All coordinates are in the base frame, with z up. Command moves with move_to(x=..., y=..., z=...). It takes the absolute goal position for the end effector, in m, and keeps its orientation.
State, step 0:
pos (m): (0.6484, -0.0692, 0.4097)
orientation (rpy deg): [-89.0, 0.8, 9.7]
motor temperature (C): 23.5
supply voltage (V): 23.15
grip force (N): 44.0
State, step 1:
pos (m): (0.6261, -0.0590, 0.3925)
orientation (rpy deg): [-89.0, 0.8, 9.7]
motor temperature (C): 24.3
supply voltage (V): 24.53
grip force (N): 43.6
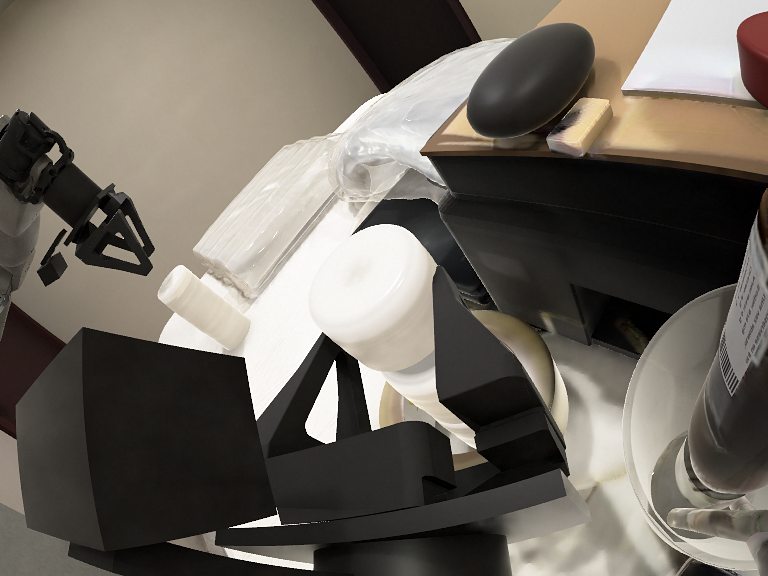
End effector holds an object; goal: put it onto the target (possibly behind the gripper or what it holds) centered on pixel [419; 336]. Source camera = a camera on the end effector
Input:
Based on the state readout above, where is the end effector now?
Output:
(0.6261, -0.0590, 0.3925)

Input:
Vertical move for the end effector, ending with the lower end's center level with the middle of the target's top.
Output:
move_to(x=0.6261, y=-0.0590, z=0.3748)

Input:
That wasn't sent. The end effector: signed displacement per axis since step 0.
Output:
(-0.0223, 0.0102, -0.0172)

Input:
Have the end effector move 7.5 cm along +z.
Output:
move_to(x=0.6261, y=-0.0590, z=0.4675)
